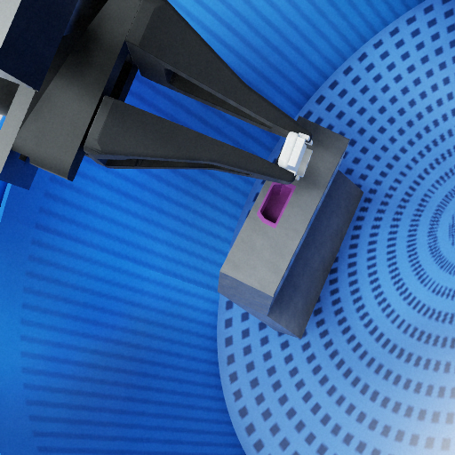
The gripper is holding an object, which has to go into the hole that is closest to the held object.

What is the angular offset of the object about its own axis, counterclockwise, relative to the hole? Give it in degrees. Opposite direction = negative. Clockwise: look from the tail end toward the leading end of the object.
4

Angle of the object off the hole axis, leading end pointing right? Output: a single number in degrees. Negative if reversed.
11

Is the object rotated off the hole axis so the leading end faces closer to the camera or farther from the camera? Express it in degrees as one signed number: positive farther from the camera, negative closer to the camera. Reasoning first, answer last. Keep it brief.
Leading end at (300, 161)
20 mm back along its center line: (292, 151)
If it were straight, that would be at (305, 142)
The difference has a component of 11.2 px closer to the camera
At about 2.53 px/mm, that's 11.2 / 2.53 = 4.4 mm
Its tail end leans asin(4.4 / 20) = 13° that way, so its leading end points farther from the camera
Answer: 13

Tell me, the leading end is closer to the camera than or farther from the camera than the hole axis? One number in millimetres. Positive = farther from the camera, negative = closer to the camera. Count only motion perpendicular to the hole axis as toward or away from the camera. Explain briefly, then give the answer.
Leading end at (300, 161), hole at (275, 202)
Gap along the axis ≈ 35.3 mm
Pushed straight in, it lands at (291, 191)
Its miss has a component of 15.0 px farther from the camera
Scale that way ≈ 2.26 px/mm
Offset = 15.0 / 2.26 = 6.6 mm
Answer: 6.6

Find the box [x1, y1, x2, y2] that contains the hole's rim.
[260, 184, 291, 223]

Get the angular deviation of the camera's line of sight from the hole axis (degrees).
19°

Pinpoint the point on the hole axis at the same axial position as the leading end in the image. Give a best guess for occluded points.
(282, 173)
